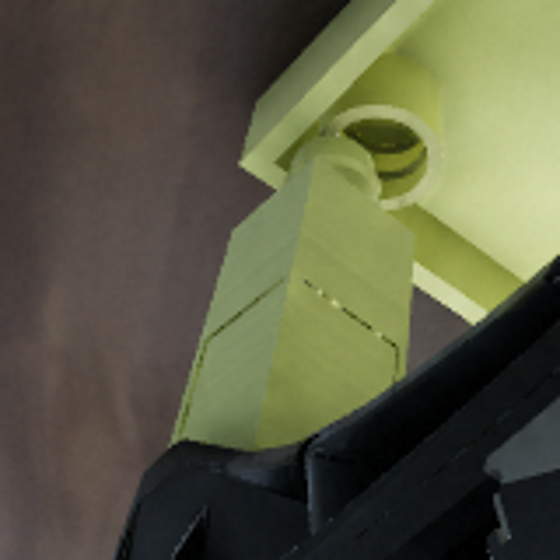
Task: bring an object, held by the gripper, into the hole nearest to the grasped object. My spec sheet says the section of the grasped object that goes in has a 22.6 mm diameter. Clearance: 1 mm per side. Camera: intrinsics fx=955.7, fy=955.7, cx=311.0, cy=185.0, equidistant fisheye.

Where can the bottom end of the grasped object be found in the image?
x=334, y=167

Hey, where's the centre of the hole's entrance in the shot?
x=378, y=159

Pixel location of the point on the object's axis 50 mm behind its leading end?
x=308, y=307

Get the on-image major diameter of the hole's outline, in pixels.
101 px

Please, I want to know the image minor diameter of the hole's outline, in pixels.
81 px

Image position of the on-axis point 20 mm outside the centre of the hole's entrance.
x=373, y=209

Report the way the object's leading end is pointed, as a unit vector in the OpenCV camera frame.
[0.13, -0.59, 0.80]

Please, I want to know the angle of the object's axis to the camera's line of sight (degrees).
36 degrees

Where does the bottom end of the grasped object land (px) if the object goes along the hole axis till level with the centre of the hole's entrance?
x=334, y=165

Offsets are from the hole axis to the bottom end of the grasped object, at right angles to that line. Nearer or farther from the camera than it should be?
farther

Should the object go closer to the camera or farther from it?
Closer

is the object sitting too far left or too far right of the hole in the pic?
too far left
